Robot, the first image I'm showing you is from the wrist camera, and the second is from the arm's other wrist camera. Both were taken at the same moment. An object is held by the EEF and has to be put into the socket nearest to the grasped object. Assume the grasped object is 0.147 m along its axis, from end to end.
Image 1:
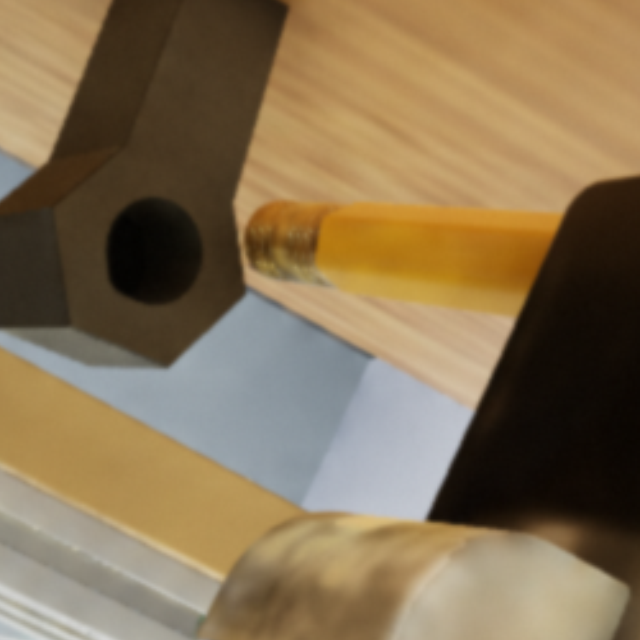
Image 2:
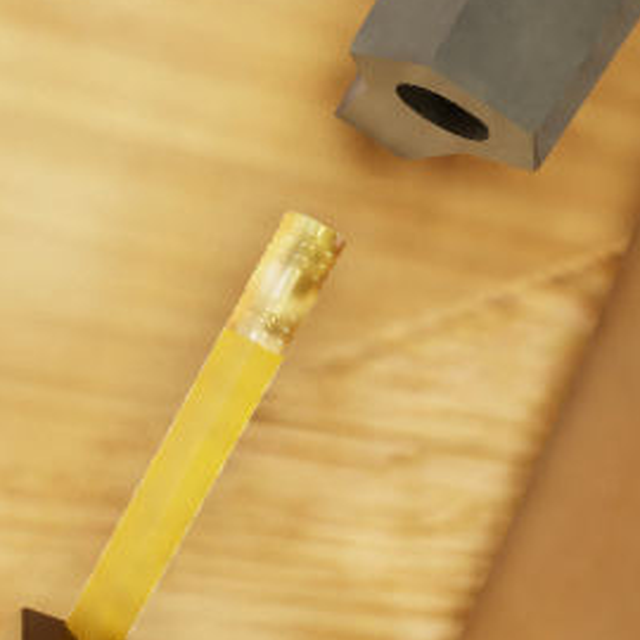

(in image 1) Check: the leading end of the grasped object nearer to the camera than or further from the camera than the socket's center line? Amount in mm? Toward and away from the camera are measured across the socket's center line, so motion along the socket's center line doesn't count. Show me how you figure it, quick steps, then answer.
Image 1: leading end at [277, 241], socket at [153, 252]
Image 2: leading end at [318, 228], socket at [443, 113]
Let g be the gap along the axis, d the offset away from image 1's camera, and s the offset downward in image 1
s ≈ 0.1 mm
In image 1 it looks 11.2 mm out along the axis: 0.46 g + 0.89 d = 11.2
In image 2 it looks 14.6 mm out along the axis: 0.97 g + 0.06 d - 0.22 s = 14.6
Solving: g = 14.8 mm, d = 5.0 mm
Final answer: Further, 5.0 mm
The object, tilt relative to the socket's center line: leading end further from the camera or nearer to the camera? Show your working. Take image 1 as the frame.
Leading end at [277, 241]
30 mm back along its center line: [463, 259]
If it were straight, that would be at [481, 221]
The difference has a component of 20.7 px nearer to the camera
At about 10.38 px/mm, that's 20.7 / 10.38 = 2.0 mm
Its tail end leans asin(2.0 / 30) = 4° that way, so its leading end points further from the camera
Final answer: Further
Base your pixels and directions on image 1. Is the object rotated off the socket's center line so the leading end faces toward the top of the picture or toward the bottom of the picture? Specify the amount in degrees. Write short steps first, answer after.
Leading end at [277, 241]
30 mm back along its center line: [463, 259]
If it were straight, that would be at [481, 221]
The difference has a component of 36.2 px toward the bottom of the picture
At about 13.12 px/mm, that's 36.2 / 13.12 = 2.8 mm
Its tail end leans asin(2.8 / 30) = 5° that way, so its leading end points toward the top of the picture
Final answer: Up, 5°
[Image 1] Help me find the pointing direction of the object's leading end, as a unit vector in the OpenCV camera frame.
[-0.51, -0.07, 0.86]
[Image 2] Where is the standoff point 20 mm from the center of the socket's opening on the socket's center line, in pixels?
[330, 296]
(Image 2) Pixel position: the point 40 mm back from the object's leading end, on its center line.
[141, 551]
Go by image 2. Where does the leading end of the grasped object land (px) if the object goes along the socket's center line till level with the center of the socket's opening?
[399, 92]
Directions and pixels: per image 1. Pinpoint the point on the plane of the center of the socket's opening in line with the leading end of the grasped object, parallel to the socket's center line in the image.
[198, 248]
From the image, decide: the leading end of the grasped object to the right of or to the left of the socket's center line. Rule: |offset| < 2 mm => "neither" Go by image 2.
Left
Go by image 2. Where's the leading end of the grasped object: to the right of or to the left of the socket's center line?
Left
